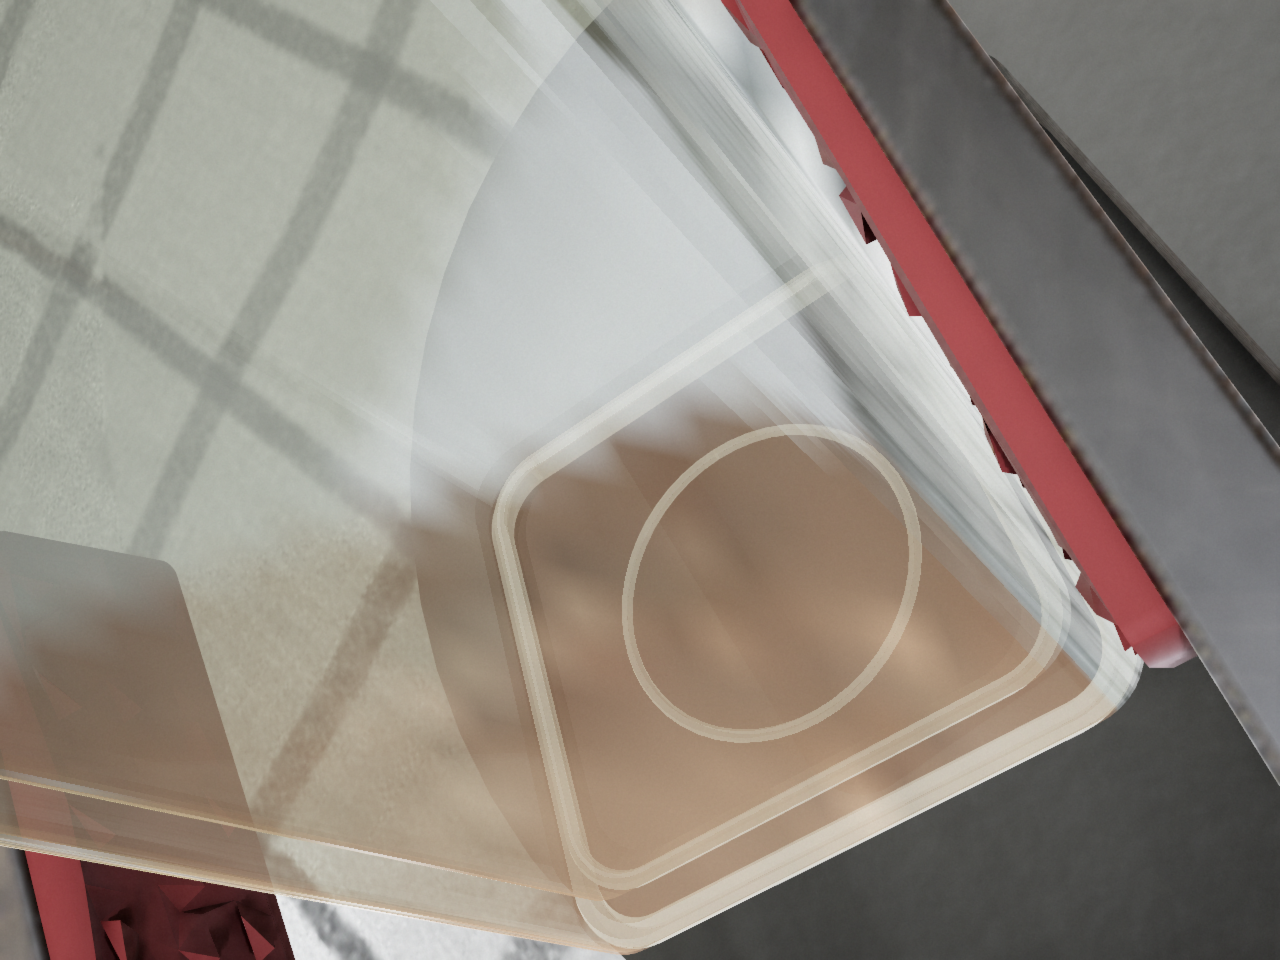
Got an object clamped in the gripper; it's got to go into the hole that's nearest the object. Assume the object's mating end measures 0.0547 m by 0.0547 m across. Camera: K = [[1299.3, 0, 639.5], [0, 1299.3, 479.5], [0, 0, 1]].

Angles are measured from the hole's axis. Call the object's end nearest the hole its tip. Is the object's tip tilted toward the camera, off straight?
Yes.
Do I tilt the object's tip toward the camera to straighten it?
No.
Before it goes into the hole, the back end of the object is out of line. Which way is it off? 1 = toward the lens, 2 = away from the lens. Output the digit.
2
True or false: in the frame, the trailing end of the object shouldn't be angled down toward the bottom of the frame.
False
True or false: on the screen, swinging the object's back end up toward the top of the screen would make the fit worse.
True
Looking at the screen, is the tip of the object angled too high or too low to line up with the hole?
Too low
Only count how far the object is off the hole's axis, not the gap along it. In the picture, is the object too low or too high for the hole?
It's too low in the picture.
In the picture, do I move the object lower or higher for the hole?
Move it higher in the picture.
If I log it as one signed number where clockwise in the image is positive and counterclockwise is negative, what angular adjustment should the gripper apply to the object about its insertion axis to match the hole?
-6°
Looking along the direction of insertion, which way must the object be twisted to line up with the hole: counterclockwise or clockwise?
counterclockwise
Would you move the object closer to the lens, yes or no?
Yes
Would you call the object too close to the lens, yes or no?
No
